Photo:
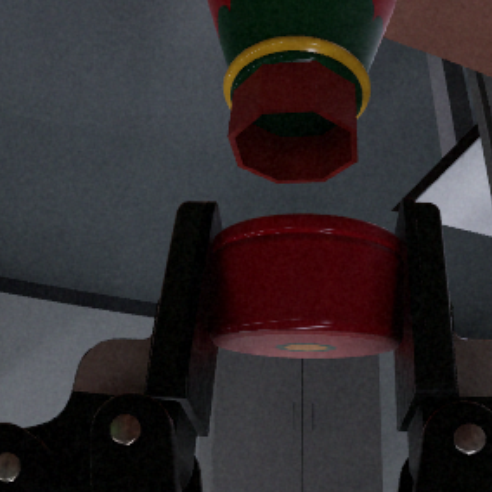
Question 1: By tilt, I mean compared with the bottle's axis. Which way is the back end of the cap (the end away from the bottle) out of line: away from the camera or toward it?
Away from the camera

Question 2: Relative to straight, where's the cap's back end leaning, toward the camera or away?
It's leaning away from the camera.

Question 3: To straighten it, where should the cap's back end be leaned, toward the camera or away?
It should be leaned toward the camera.

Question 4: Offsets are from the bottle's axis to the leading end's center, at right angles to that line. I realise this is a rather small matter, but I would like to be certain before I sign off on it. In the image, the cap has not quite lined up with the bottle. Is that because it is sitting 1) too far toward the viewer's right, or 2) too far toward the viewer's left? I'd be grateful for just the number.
1

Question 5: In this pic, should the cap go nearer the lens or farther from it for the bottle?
Farther

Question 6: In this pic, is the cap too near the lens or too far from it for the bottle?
Too near

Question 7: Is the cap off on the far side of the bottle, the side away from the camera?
No
